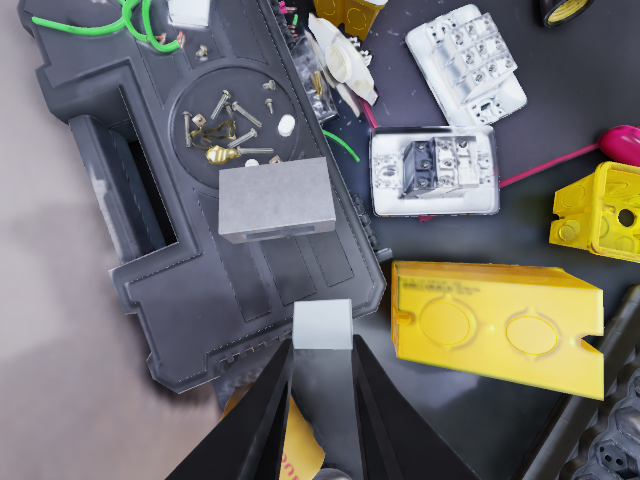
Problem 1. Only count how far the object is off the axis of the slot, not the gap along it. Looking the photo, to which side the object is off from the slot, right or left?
Right
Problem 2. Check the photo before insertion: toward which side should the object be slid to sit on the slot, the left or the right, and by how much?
The left, 16.1 mm
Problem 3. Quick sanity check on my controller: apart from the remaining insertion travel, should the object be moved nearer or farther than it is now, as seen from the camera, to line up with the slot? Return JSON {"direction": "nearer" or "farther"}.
{"direction": "nearer"}
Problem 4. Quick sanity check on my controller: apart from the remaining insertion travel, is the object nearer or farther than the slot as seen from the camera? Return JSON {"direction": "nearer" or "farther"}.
{"direction": "farther"}
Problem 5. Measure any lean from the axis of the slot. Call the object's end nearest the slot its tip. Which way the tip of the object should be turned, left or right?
It should be turned to the left.
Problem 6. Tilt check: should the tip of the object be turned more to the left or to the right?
left
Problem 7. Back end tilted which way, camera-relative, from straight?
Toward the camera.
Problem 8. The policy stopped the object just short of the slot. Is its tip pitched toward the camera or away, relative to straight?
Its tip is pitched away from the camera.
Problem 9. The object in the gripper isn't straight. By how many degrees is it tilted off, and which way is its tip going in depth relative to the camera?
8.2°, tip away from the camera
